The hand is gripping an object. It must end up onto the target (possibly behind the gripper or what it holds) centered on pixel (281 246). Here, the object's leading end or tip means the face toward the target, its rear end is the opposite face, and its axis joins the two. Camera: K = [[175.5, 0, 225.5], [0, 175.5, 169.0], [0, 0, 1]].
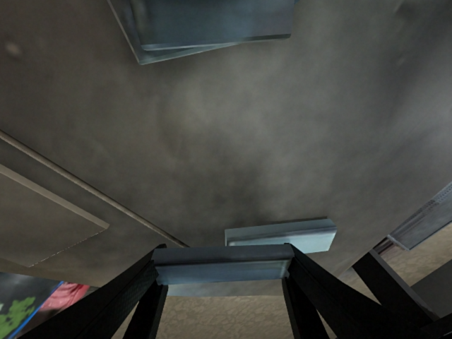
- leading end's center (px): (223, 258)
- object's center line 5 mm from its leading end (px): (223, 268)
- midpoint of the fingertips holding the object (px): (223, 254)
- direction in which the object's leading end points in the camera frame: [-0.05, -0.48, 0.87]
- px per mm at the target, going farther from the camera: 1.2
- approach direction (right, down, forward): [-0.13, -0.49, 0.86]
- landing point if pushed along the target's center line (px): (222, 251)
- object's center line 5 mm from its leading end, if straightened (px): (224, 268)
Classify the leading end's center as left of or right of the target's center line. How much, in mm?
left, 30.0 mm
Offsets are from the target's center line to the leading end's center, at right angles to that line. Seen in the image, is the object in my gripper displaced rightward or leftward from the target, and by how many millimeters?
Leftward, 30.0 mm
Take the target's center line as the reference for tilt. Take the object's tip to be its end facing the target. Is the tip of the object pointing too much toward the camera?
No
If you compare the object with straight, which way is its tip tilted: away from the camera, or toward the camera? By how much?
Away from the camera, 2 degrees
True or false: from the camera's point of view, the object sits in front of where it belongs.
True
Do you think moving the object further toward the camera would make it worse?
Yes
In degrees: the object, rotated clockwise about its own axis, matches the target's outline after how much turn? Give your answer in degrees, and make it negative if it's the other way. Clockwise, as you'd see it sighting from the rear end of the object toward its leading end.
-1
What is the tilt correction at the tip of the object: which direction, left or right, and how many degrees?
Left, 4°
